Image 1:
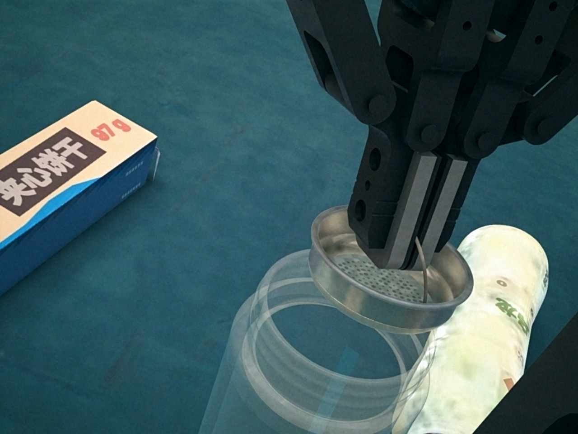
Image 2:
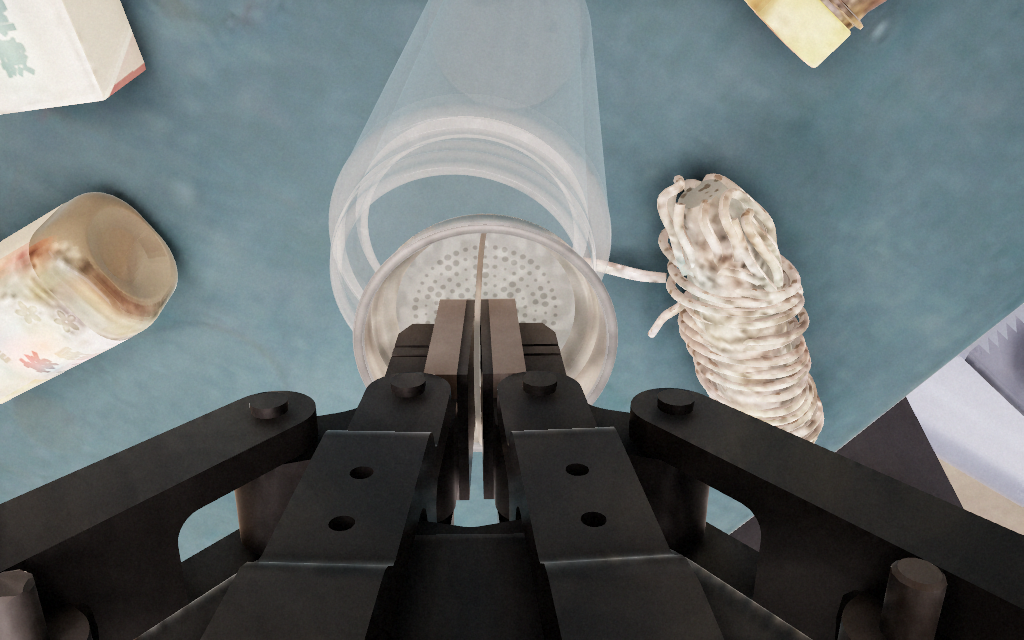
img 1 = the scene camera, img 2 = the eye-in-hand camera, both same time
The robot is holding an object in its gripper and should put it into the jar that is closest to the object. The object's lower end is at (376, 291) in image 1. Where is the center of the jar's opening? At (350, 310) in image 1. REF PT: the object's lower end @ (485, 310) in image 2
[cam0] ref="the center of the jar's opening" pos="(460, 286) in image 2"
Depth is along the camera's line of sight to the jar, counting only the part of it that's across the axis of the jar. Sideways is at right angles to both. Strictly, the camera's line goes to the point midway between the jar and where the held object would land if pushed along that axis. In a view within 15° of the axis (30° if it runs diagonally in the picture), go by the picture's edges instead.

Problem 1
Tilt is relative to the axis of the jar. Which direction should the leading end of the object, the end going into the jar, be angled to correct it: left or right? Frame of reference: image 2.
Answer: right
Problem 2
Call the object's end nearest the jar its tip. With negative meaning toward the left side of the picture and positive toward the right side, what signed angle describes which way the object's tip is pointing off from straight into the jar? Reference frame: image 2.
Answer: -4°
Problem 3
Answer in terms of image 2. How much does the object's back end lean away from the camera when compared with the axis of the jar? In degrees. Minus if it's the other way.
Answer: -8
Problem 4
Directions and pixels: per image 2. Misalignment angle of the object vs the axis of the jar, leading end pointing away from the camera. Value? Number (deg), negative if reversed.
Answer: 8
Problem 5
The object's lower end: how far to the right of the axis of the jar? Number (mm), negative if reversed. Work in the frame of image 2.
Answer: 6
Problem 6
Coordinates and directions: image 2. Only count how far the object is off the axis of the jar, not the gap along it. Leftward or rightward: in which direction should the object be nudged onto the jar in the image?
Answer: Leftward
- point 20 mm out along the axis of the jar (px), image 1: (370, 264)
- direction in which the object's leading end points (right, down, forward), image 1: [-0.29, 0.82, 0.49]
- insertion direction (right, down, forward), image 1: [-0.26, 0.75, 0.61]
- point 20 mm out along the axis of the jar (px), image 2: (450, 341)
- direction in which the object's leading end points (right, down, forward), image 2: [-0.03, -0.47, 0.88]
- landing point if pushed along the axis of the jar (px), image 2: (488, 289)
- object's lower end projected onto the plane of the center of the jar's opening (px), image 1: (367, 310)
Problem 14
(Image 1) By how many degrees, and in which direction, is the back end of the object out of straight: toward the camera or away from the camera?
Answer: 9°, away from the camera
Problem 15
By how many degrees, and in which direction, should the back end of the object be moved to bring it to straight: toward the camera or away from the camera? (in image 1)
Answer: 9°, toward the camera
